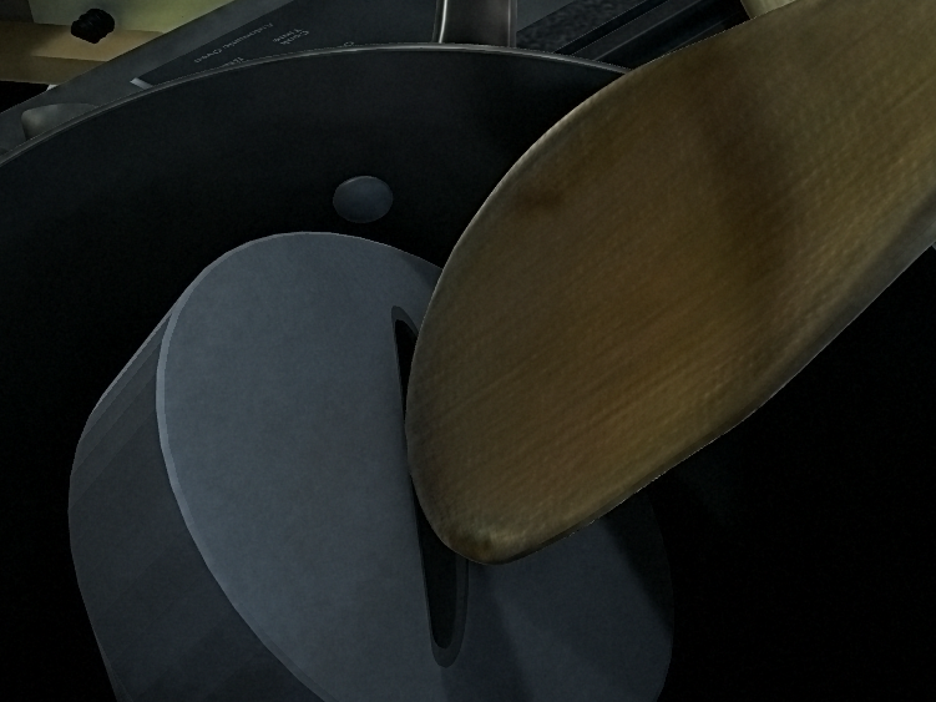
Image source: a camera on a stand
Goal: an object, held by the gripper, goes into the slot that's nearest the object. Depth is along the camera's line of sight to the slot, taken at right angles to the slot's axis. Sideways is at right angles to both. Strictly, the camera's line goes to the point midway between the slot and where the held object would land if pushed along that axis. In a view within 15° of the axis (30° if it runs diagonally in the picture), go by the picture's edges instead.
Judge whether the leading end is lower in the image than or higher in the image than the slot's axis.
higher
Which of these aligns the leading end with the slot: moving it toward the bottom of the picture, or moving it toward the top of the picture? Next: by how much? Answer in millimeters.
down, 4.6 mm
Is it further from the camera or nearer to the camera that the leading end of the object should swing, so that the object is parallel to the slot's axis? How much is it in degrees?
further, 1°
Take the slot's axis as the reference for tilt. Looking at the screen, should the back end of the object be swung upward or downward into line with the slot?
upward
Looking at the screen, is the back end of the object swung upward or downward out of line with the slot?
downward
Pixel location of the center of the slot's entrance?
(436, 474)
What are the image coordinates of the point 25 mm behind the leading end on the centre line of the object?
(530, 367)
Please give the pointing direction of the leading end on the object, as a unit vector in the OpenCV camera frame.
[-0.59, 0.52, 0.62]
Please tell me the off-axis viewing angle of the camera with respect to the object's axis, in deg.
52°
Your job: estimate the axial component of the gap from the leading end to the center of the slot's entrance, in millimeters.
0.6 mm
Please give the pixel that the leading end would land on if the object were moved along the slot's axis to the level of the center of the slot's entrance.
(415, 452)
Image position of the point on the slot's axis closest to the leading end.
(438, 472)
